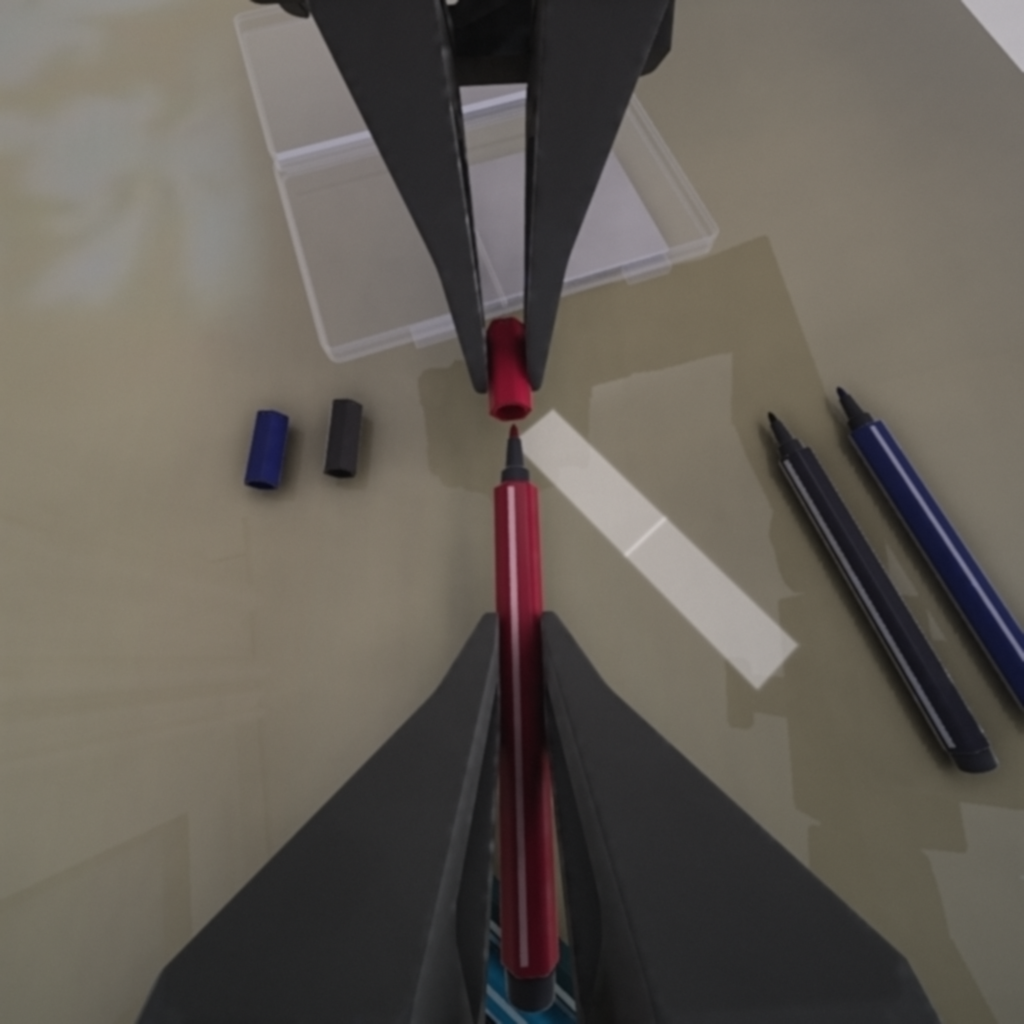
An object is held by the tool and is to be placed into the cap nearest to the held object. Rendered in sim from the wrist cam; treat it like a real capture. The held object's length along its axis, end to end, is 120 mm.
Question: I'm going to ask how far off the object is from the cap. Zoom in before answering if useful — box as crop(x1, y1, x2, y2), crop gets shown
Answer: crop(440, 380, 610, 550)
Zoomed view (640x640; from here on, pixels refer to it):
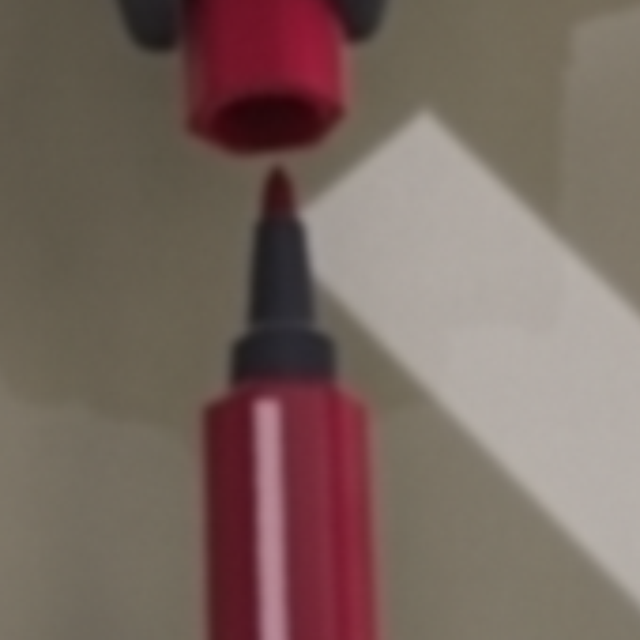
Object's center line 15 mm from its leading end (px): [283, 368]
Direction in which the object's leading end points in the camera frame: [-0.03, -0.96, 0.27]
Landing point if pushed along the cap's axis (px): [274, 112]
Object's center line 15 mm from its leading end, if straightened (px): [289, 368]
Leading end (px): [277, 163]
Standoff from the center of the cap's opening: 4.0 mm
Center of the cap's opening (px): [266, 122]
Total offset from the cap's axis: 1.6 mm
